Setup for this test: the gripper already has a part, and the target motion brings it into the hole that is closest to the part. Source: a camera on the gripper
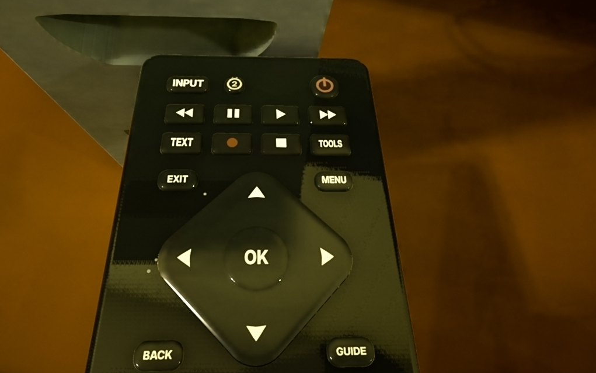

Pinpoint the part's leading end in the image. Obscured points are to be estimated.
(256, 80)
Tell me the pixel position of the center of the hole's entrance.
(165, 43)
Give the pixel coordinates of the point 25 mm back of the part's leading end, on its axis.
(256, 162)
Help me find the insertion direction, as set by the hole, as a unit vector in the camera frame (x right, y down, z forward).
[-0.02, -0.95, 0.31]
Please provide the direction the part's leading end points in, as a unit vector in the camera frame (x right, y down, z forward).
[-0.02, -0.86, 0.51]
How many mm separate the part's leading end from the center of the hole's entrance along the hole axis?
7.8 mm
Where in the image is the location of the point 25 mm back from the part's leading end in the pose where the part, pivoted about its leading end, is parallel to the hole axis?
(256, 171)
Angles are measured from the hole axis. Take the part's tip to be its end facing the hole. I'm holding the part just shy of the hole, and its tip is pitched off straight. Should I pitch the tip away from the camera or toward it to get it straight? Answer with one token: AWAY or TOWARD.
TOWARD
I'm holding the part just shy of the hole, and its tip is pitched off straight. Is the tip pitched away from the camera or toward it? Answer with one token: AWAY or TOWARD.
AWAY
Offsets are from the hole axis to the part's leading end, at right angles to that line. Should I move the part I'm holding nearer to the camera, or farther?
I should move it nearer.
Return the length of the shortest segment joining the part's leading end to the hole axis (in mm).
23.8 mm
